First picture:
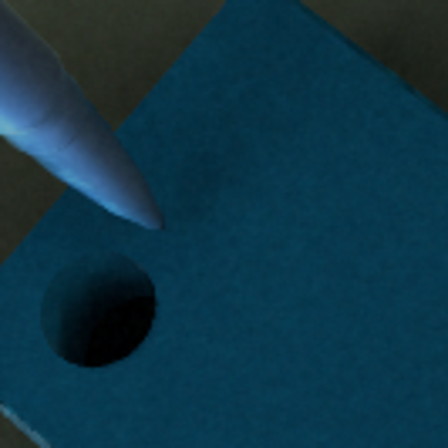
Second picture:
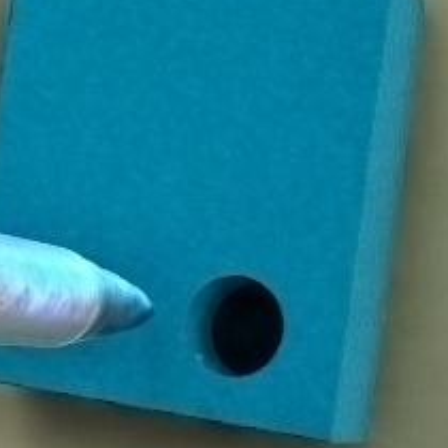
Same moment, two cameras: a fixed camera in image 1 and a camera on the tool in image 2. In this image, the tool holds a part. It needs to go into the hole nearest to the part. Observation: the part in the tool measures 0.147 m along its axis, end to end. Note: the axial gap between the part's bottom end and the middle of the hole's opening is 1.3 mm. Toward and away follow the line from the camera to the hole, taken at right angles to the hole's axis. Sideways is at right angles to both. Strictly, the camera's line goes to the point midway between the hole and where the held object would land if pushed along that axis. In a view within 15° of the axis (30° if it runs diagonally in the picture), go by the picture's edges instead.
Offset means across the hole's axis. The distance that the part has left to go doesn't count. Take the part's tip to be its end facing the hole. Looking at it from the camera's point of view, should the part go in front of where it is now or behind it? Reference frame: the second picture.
front

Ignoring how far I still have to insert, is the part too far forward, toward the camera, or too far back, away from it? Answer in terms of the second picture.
It's too far back.

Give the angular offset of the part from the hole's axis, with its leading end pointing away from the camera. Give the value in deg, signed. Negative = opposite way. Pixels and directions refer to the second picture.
1

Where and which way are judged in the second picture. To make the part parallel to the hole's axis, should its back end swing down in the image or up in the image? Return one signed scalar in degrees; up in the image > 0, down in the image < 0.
1

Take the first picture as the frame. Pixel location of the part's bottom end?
(160, 226)

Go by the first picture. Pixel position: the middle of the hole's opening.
(98, 309)

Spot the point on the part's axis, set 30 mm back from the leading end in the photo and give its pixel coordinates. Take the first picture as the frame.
(24, 91)

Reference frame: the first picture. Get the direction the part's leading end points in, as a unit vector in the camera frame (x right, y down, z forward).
[0.40, 0.37, 0.84]

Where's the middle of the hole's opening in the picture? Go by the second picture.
(233, 325)

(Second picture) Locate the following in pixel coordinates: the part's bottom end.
(151, 310)

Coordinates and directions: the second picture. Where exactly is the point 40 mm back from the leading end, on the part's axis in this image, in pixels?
(16, 287)

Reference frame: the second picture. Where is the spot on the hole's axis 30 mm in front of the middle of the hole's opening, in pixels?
(149, 305)

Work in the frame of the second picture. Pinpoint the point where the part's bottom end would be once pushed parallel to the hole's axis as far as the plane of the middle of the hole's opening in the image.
(155, 311)

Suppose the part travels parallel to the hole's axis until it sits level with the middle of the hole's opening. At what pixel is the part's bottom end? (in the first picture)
(166, 232)

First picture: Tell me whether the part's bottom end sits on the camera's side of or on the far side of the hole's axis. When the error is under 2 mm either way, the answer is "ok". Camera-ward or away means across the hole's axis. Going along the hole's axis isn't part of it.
ok

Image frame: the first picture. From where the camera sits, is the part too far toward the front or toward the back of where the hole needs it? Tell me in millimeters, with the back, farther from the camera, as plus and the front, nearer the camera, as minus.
+0.7 mm

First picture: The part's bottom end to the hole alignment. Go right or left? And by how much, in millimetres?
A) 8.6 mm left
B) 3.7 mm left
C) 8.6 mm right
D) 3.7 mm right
A
